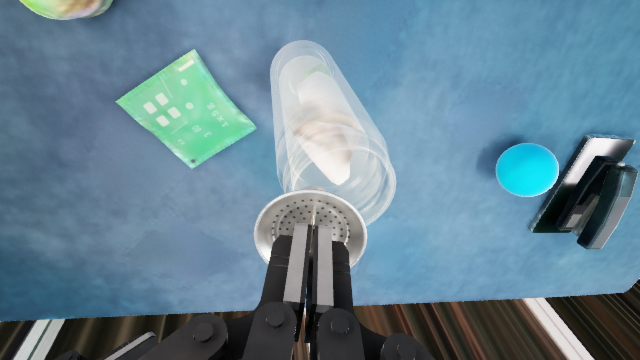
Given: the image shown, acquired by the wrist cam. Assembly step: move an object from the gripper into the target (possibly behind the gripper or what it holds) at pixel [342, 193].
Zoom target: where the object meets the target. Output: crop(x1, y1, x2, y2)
crop(240, 20, 510, 290)
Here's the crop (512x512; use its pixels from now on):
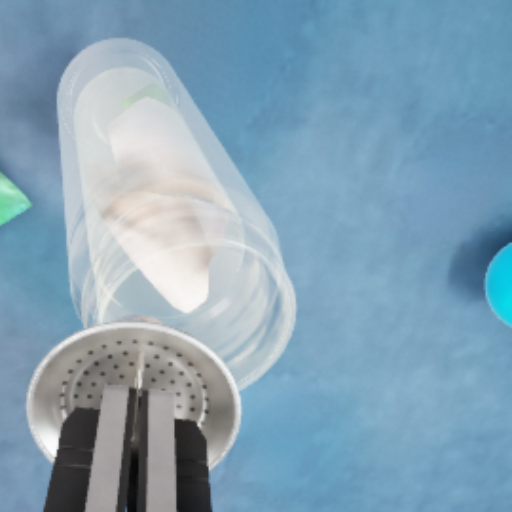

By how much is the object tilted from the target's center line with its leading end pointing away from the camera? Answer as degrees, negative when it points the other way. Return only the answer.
8

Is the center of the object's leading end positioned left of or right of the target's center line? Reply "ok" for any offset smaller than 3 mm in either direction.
Left

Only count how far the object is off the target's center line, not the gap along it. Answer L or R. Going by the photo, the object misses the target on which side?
L

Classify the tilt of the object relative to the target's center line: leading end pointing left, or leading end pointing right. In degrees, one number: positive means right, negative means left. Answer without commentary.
7

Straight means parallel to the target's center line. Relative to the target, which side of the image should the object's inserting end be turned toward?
Left
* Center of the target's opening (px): (194, 329)
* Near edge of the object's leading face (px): (128, 313)
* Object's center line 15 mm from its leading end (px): (135, 383)
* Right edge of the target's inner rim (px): (285, 305)
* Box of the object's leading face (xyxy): [96, 312, 179, 383]
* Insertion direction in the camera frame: [-0.14, -0.55, 0.82]
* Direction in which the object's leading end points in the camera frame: [0.02, -0.47, 0.88]
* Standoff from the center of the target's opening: 4.9 mm
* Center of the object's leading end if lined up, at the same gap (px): (198, 341)
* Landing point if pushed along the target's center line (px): (135, 337)
